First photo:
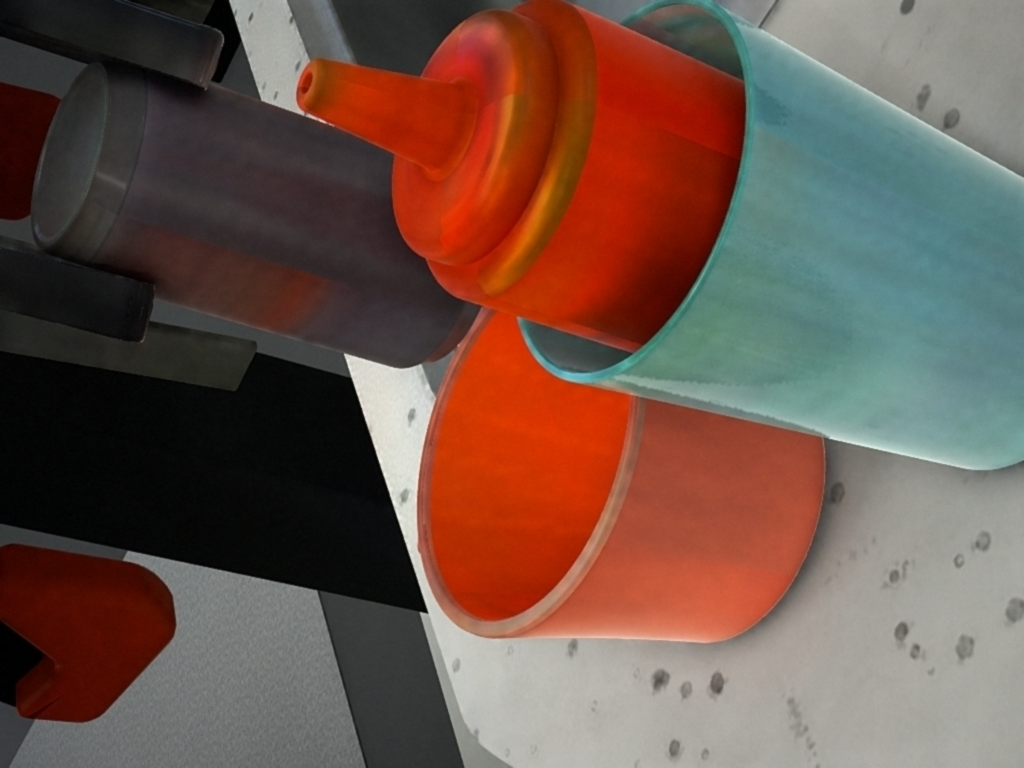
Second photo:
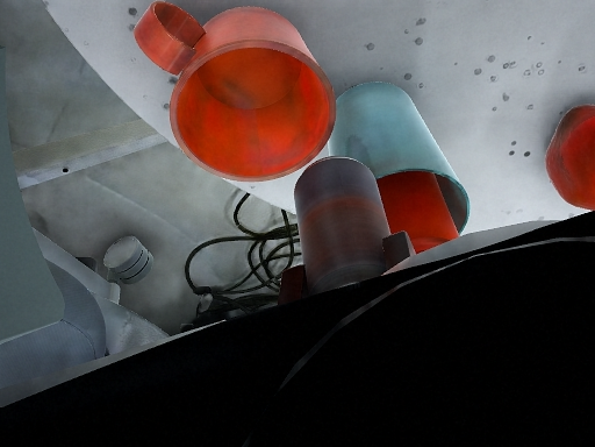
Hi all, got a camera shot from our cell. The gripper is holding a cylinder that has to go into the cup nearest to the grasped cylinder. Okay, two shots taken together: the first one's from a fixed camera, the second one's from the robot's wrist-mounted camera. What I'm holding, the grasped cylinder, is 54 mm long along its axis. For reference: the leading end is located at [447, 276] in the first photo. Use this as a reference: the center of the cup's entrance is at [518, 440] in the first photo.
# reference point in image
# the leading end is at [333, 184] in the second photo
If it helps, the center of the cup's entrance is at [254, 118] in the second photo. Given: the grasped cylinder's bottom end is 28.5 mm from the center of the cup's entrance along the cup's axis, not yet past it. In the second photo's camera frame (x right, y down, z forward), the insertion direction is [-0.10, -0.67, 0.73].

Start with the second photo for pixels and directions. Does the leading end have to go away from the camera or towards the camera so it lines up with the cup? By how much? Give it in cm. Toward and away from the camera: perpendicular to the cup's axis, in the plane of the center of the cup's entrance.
towards, 1.2 cm
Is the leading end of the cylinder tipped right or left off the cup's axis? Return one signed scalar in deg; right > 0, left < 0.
0
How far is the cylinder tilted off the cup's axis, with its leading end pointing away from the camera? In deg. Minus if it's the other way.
0
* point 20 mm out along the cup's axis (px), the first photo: [402, 407]
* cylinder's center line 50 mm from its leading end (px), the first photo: [96, 163]
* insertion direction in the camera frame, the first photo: [0.83, 0.25, 0.50]
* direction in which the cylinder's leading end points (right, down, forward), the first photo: [0.83, 0.24, 0.50]
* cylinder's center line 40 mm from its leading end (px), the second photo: [352, 272]
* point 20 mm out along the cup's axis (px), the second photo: [257, 152]
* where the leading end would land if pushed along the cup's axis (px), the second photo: [322, 134]
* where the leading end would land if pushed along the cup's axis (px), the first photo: [619, 332]
